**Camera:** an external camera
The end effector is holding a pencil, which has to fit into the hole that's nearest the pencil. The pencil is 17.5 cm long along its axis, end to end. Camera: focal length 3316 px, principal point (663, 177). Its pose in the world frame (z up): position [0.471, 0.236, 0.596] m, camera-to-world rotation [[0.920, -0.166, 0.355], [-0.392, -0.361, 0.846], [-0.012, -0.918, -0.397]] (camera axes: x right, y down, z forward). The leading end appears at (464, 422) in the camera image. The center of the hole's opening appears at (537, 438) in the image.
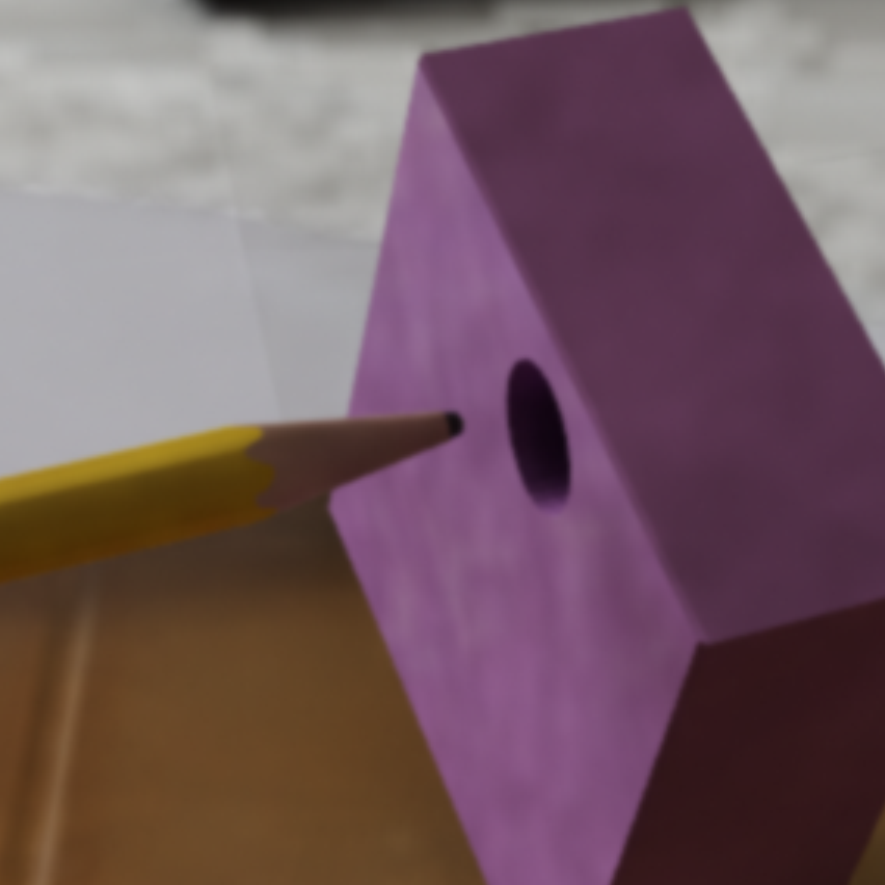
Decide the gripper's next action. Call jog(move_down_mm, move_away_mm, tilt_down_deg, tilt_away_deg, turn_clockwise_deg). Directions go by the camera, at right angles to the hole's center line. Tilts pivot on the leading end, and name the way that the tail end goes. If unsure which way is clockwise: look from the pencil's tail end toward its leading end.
jog(2.4, 0.5, 0, -1, 0)
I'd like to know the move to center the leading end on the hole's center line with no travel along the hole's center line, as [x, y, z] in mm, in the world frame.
[0.0, -0.8, -2.3]
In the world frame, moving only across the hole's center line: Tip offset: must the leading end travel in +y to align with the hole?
no
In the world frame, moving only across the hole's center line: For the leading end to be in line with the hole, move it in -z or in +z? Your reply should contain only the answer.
-z
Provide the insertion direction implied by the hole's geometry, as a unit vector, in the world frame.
[1.00, 0.04, 0.00]
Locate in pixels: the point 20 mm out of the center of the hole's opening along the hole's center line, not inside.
(287, 496)
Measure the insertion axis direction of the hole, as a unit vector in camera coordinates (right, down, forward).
[0.90, -0.18, 0.39]
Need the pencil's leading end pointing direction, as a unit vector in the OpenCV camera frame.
[0.91, -0.19, 0.37]
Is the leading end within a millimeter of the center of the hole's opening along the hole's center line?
no
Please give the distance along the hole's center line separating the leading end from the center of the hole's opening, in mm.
5.6 mm
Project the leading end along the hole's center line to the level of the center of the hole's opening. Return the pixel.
(532, 406)
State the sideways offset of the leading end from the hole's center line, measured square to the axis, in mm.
2.5 mm
